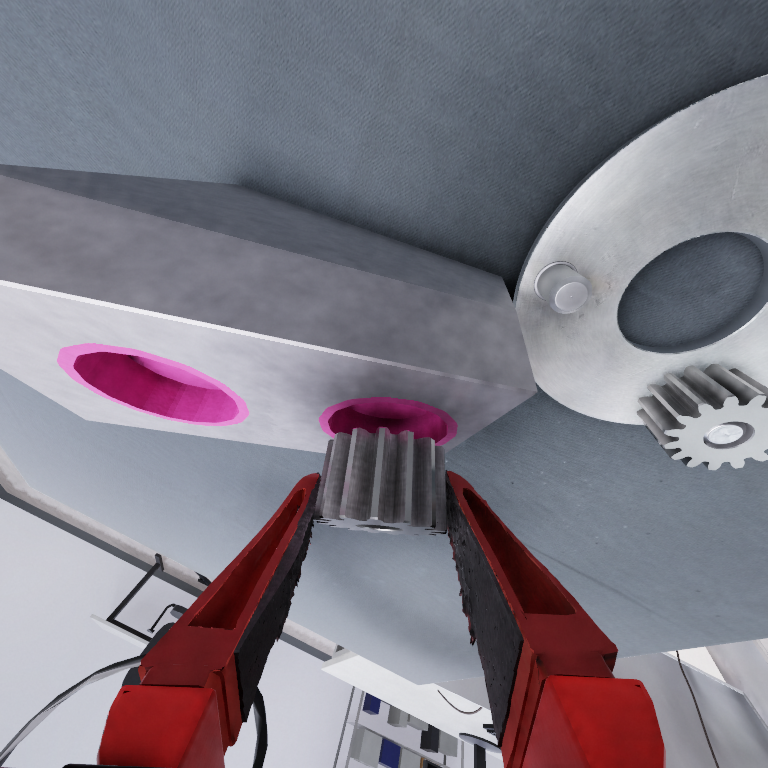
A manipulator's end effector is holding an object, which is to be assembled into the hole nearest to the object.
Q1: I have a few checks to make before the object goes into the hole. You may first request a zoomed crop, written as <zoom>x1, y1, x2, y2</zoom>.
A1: <zoom>290, 290, 540, 540</zoom>
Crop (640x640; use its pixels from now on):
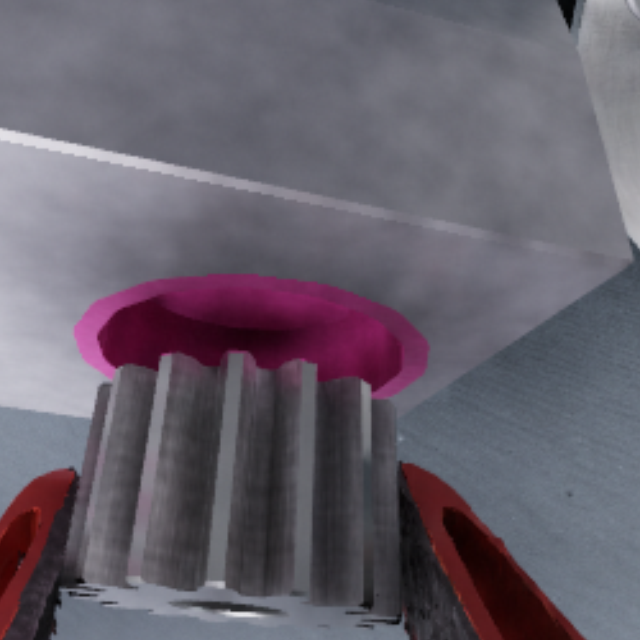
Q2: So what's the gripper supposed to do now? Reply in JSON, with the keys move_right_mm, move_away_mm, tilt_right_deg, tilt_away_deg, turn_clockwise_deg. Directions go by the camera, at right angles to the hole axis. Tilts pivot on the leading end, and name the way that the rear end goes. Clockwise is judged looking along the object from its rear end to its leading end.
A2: {"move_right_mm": 0.1, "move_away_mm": 0.2, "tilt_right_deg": 1, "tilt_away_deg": 1, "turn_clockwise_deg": 0}
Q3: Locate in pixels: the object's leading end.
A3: (246, 409)
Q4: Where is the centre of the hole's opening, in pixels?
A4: (249, 359)
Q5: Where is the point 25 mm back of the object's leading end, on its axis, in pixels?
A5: (230, 603)
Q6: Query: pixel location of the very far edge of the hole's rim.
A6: (246, 408)
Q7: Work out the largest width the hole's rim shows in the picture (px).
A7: 306 px
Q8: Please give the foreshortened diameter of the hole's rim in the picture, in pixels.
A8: 119 px
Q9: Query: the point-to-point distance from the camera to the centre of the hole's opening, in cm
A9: 10.7 cm
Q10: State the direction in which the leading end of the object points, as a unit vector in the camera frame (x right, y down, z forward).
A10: [0.08, -0.84, 0.54]
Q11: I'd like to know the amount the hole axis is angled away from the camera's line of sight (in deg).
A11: 68°
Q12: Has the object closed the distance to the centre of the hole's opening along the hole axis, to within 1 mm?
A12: no
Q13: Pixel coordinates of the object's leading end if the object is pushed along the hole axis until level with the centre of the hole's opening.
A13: (249, 358)
